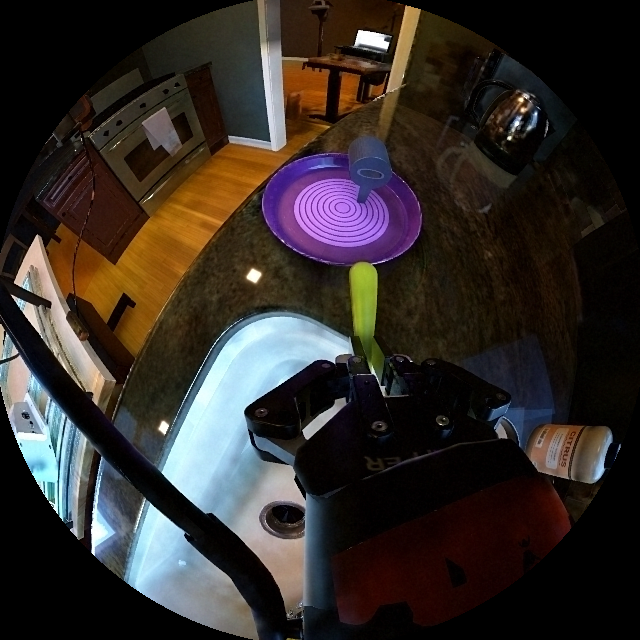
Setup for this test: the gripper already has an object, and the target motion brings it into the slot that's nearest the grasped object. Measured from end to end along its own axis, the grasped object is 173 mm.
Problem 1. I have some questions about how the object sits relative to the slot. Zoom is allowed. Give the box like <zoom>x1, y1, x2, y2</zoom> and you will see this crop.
<zoom>240, 110, 520, 390</zoom>
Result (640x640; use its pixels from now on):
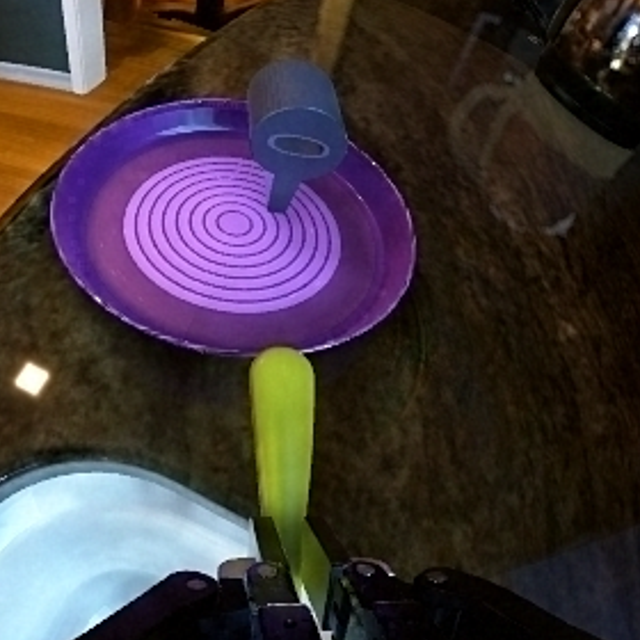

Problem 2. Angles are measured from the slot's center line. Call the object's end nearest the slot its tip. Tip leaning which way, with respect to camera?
Toward the camera.

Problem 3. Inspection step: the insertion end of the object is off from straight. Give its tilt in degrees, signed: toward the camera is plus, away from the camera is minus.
13.8°

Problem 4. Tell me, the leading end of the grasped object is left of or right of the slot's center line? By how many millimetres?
Left, 13.6 mm

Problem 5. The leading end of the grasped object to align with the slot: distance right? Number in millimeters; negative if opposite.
13.6
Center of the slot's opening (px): (299, 146)
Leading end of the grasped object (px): (281, 346)
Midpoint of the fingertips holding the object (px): (283, 544)
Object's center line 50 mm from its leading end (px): (282, 489)
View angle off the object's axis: 73.6°
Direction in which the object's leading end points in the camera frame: [0.01, -1.00, 0.03]
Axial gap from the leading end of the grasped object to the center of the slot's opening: 113.1 mm
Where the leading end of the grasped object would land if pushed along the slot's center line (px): (270, 147)
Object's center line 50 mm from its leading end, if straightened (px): (282, 484)
